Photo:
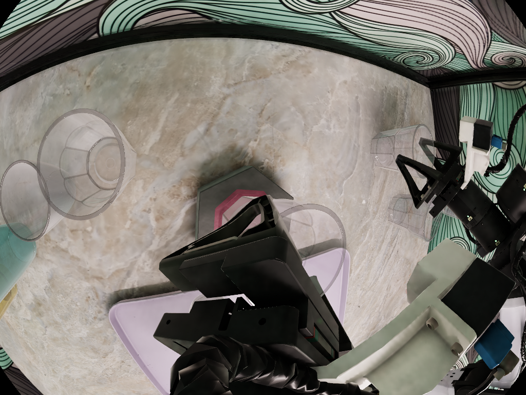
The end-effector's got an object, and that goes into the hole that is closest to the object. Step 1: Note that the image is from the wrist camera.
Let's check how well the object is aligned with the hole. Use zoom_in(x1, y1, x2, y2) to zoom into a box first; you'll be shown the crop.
zoom_in(180, 160, 310, 290)
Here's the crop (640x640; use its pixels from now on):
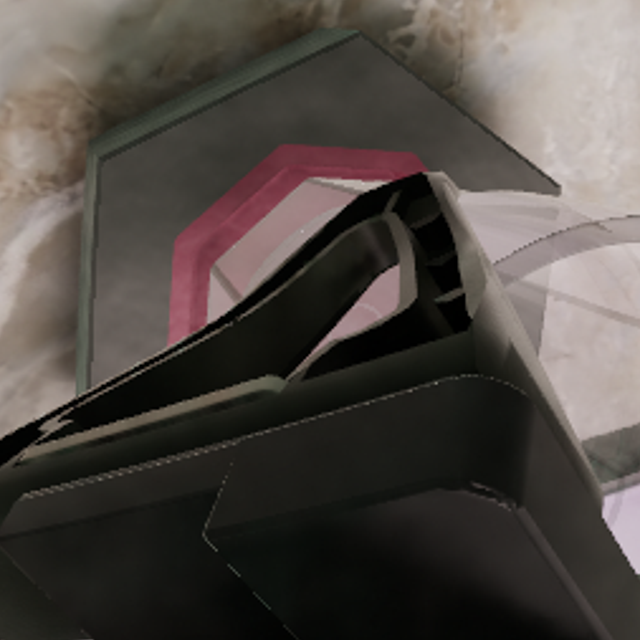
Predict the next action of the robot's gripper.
Swing the object's rear end 4° left, pivoting on its leading end. Move the object 2 mm right and 2 mm toward the bottom of the picture. Then slide it straight in.
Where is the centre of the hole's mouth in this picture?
(333, 311)
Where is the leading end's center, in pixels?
(349, 326)
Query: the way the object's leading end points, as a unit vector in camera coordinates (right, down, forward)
[-0.42, -0.18, 0.89]
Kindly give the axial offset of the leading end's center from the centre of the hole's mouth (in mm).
18 mm
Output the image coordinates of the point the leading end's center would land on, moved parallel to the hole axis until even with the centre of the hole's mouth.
(324, 303)
